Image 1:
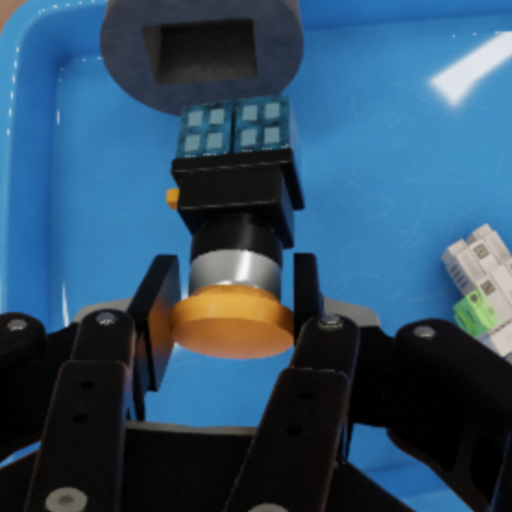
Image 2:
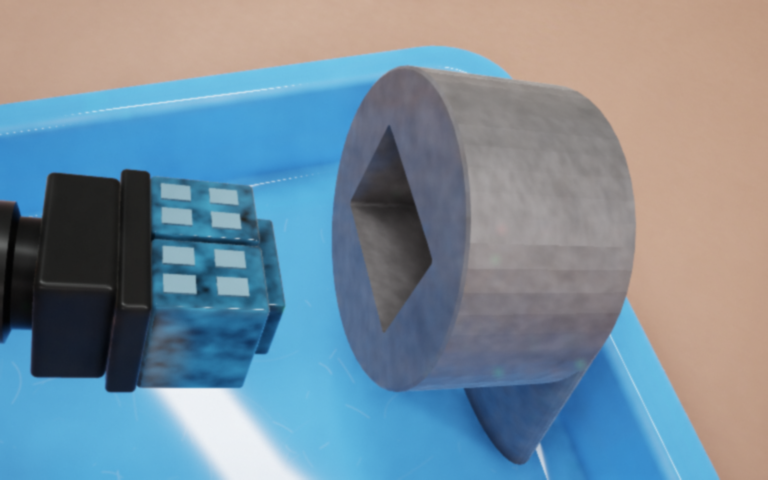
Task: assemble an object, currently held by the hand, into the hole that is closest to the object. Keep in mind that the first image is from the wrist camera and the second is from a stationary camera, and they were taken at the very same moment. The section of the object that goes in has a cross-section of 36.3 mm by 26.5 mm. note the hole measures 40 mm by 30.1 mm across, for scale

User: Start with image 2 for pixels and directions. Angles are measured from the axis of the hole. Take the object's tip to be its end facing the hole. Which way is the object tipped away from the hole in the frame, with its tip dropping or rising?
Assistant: dropping
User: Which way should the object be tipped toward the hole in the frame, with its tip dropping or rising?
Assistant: rising
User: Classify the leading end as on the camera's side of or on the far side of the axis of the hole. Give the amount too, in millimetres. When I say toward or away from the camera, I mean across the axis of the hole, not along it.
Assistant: 7.5 mm to the camera's side
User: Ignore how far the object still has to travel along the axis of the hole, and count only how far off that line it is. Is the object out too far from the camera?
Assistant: No
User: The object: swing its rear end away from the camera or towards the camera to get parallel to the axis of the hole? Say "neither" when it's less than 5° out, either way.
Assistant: neither
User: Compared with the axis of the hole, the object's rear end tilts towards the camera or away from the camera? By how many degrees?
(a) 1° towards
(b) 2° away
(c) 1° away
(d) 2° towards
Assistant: b
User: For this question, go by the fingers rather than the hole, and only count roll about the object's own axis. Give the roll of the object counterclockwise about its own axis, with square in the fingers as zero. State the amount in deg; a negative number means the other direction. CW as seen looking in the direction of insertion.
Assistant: 9
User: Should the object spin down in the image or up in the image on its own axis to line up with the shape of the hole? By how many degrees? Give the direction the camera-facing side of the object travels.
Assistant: 7° down
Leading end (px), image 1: [244, 114]
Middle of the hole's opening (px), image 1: [201, 52]
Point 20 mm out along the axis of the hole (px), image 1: [199, 92]
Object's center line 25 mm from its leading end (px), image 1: [240, 175]
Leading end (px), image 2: [270, 286]
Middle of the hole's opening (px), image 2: [386, 228]
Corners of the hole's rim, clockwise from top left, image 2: [389, 122], [433, 261], [383, 334], [349, 202]
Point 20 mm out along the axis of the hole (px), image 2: [305, 225]
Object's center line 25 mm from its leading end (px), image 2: [147, 279]
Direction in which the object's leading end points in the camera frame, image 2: [0.92, 0.08, 0.37]
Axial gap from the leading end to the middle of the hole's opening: 29.9 mm
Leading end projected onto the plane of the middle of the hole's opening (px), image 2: [399, 286]
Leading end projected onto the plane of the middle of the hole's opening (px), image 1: [242, 53]
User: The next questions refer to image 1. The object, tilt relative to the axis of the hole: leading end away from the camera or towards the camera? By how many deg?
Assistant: 0°
